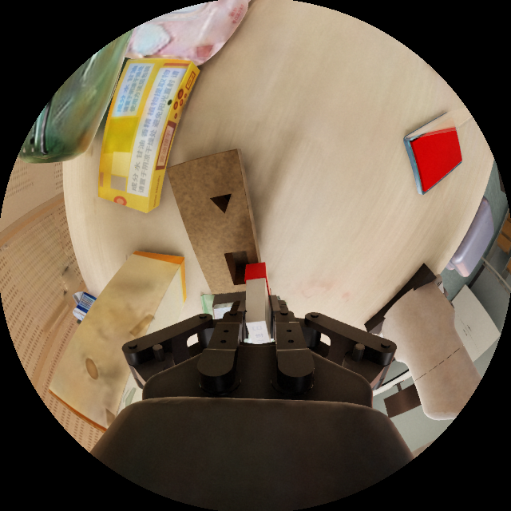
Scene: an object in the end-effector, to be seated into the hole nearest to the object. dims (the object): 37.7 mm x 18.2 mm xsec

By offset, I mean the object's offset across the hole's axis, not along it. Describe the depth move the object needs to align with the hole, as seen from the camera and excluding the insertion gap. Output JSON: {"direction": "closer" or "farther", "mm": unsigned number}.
{"direction": "closer", "mm": 8.5}

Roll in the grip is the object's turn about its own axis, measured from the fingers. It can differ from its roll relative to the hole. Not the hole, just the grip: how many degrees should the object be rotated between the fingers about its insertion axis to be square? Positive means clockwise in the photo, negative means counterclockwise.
8°

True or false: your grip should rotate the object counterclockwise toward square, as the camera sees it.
False

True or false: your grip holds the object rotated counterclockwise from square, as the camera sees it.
True

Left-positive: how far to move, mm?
19.0 mm

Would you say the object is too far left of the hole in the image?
No

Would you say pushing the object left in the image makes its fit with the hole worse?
No

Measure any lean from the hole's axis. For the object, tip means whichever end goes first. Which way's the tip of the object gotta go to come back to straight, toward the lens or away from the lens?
Toward
